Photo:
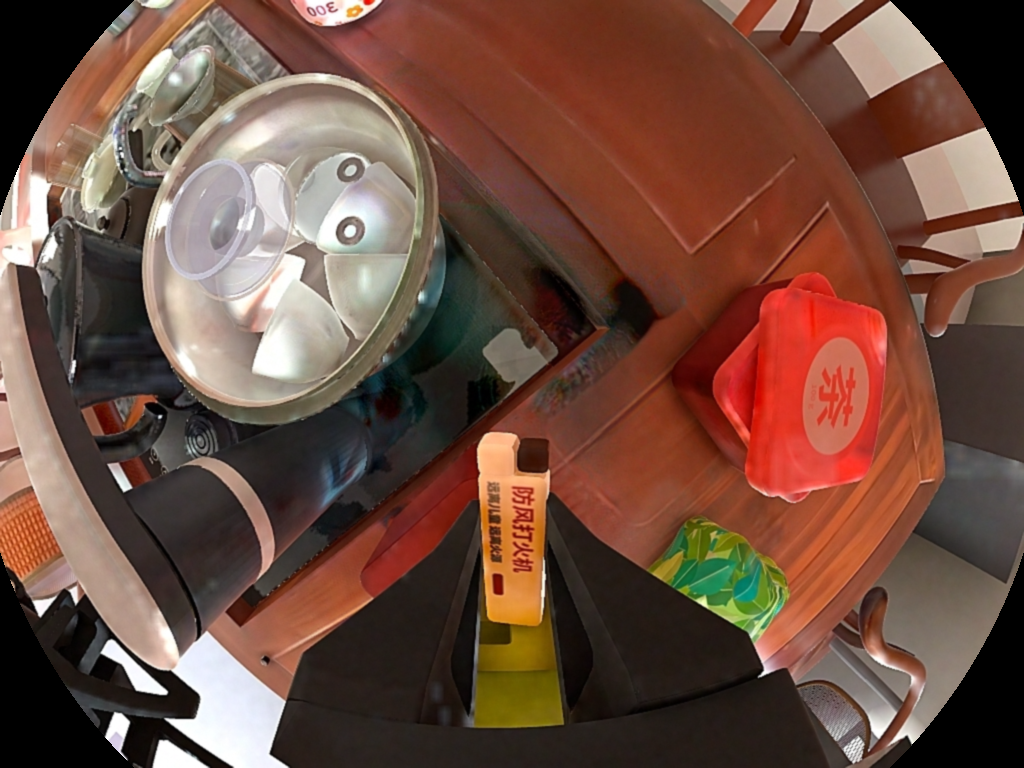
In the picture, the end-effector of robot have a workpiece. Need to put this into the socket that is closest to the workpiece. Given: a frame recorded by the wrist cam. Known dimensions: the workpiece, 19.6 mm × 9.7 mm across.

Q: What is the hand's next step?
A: Tilt the workpiece's rear end 7° away from the camera, pivoting on its leading end. Turn it 10° counterclockwise, as seen from its rear end. Move the workpiece 13.1 mm left and 7.4 mm toward the camera. Then push it straight in.

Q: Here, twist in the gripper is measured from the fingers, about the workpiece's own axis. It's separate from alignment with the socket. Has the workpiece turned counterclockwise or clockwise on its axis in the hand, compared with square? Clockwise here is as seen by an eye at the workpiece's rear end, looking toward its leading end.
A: clockwise

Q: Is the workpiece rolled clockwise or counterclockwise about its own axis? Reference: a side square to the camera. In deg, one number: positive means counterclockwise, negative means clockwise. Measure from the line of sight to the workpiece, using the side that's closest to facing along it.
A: -9
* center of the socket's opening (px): [479, 632]
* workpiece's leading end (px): [515, 616]
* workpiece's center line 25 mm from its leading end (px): [515, 568]
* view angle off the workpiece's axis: 40°
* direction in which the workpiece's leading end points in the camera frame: [0.01, 0.97, 0.24]
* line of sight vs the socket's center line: 45°
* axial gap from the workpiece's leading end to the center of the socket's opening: 1.1 mm
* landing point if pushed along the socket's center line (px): [515, 618]
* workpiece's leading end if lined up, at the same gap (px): [479, 630]
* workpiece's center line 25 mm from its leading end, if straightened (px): [515, 563]
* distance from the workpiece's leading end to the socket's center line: 15.0 mm
